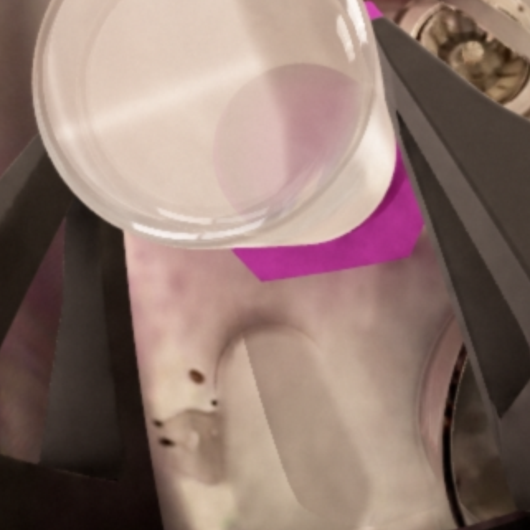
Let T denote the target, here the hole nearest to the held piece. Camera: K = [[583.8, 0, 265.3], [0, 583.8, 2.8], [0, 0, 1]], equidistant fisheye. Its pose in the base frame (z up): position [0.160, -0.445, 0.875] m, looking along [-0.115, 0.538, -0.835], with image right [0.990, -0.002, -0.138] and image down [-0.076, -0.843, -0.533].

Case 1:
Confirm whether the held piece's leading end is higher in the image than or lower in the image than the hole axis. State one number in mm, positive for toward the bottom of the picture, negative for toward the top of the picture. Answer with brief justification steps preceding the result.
Leading end at (301, 150), hole at (315, 150)
Gap along the axis ≈ 9.4 mm
Pushed straight in, it lands at (300, 144)
Its miss has a component of 6.1 px toward the top of the picture
Scale that way ≈ 2.8 px/mm
Offset = 6.1 / 2.8 = 2.2 mm
Answer: -2.2
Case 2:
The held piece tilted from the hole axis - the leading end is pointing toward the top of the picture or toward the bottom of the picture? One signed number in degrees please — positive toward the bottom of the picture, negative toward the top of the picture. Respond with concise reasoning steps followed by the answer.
Leading end at (301, 150)
50 mm back along its center line: (283, 138)
If it were straight, that would be at (302, 199)
The difference has a component of 57.9 px toward the top of the picture
At about 3.89 px/mm, that's 57.9 / 3.89 = 14.9 mm
Its back end leans asin(14.9 / 50) = 17° that way, so its leading end points toward the bottom of the picture
Answer: 17
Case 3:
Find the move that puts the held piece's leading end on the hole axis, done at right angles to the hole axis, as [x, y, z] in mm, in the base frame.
[4.8, -2.0, -1.6]
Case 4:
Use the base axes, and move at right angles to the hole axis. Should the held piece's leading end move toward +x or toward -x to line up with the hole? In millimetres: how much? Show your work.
Move to the right ≈ 5.0 mm, along [1.00, -0.03, -0.09]
Move toward the bottom of the picture ≈ 2.2 mm, along [-0.08, -0.85, -0.53]
x: 5.0 × 1.0 + 2.2 × -0.08 = 4.8 mm
Answer: 4.8 mm +x
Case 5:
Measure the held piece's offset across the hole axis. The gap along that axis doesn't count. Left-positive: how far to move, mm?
-5.0 mm
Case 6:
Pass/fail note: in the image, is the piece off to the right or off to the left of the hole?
Off to the left
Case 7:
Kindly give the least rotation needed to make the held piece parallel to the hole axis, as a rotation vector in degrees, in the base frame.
[18, 4, 1]
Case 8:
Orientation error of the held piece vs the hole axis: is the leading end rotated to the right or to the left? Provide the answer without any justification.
Right
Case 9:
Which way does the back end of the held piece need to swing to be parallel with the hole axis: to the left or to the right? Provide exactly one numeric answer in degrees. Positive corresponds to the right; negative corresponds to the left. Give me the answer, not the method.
5
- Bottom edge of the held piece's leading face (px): (297, 244)
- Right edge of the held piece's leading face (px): (395, 149)
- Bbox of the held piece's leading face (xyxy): [208, 58, 395, 244]
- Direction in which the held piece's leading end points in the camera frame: [0.14, 0.31, 0.94]
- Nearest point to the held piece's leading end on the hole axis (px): (316, 157)
